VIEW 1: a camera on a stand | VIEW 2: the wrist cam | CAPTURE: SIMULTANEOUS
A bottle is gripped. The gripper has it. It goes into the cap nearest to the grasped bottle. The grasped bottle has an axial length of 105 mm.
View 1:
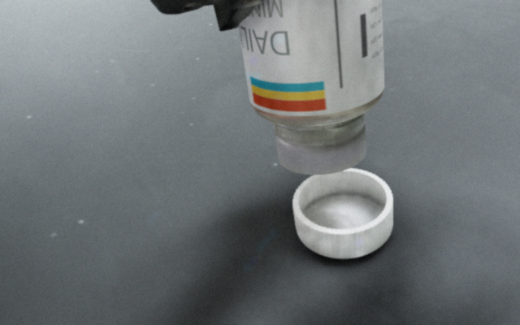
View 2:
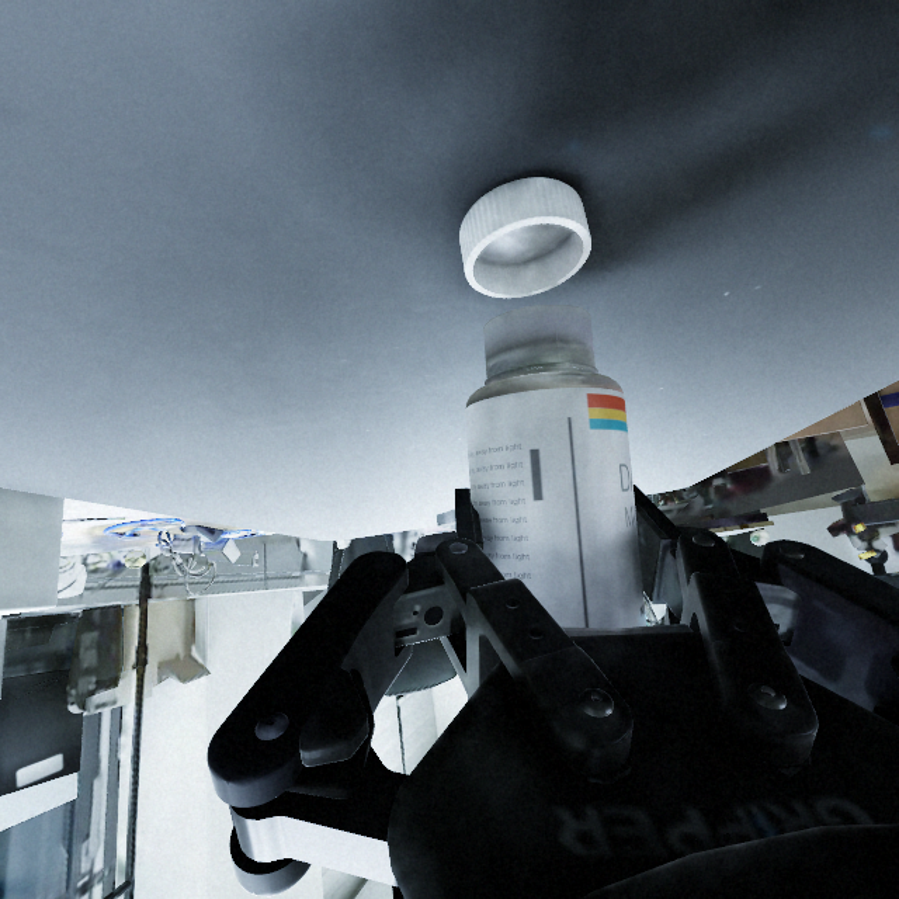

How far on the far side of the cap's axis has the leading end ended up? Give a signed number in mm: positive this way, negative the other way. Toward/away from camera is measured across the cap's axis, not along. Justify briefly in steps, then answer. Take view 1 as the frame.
View 1: leading end at (321, 153), cap at (342, 198)
View 2: leading end at (536, 325), cap at (527, 262)
Let g be the gap along the axis, d the offset away from view 1's camera, and s the offset to the right in view 1
s ≈ -6.5 mm
In view 1 it looks 18.2 mm out along the axis: 0.75 g + 0.66 d + 0.01 s = 18.2
In view 2 it looks -1.2 mm across the axis (right is positive): -0.63 d - 0.77 s = -1.2
Solving: g = 15.7 mm, d = 9.8 mm
So: 9.8
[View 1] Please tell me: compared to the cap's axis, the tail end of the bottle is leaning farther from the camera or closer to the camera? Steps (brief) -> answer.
If it were straight, the bottle would be seen about 53° from end-on
It's seen about 63° from end-on
Its tail end leans 63 - 53 = 10° farther from the camera, so its leading end points closer to the camera
So: Farther
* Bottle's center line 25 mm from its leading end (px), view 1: (316, 94)
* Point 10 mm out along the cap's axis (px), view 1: (340, 179)
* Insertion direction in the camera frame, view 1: [0.14, 0.79, 0.60]
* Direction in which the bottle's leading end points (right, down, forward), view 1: [0.13, 0.88, 0.45]
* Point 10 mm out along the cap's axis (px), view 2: (532, 290)
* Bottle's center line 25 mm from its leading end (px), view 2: (542, 399)
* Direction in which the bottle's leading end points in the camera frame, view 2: [-0.06, -0.99, 0.10]
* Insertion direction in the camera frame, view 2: [-0.13, -0.96, 0.26]
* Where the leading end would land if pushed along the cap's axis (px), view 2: (527, 283)
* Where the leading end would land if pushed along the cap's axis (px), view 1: (324, 184)
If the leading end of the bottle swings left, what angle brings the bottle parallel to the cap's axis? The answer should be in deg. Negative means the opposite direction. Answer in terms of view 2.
6
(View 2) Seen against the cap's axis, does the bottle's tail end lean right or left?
Left
